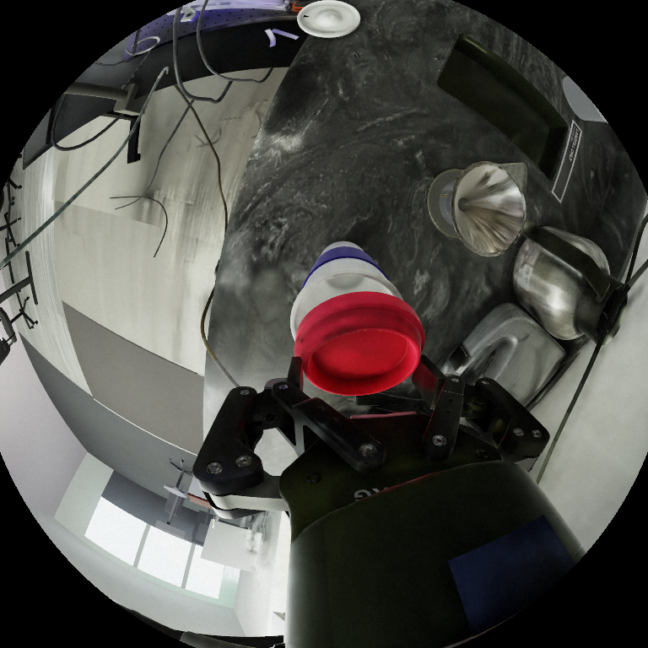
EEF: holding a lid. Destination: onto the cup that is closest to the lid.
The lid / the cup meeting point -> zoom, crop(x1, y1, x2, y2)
crop(250, 220, 460, 430)
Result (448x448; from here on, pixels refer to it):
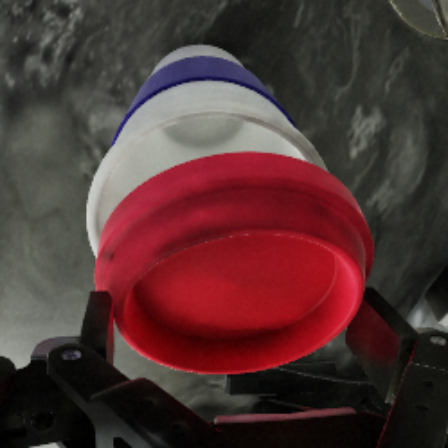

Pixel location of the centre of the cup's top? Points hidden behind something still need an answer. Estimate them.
(212, 228)

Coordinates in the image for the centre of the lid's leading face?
(233, 258)

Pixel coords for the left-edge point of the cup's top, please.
(88, 243)

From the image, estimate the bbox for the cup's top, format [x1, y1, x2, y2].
[86, 107, 337, 323]

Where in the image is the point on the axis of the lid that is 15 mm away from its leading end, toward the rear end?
(238, 294)

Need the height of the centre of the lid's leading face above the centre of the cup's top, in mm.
12.6

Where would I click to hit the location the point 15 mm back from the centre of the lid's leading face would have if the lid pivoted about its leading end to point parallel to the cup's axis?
(237, 286)

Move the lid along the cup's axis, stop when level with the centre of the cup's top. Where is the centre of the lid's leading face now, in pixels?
(230, 238)

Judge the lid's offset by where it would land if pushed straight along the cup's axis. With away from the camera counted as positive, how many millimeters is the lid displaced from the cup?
5.0 mm

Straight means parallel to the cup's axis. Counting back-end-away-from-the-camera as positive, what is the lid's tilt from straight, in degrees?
15.0 degrees
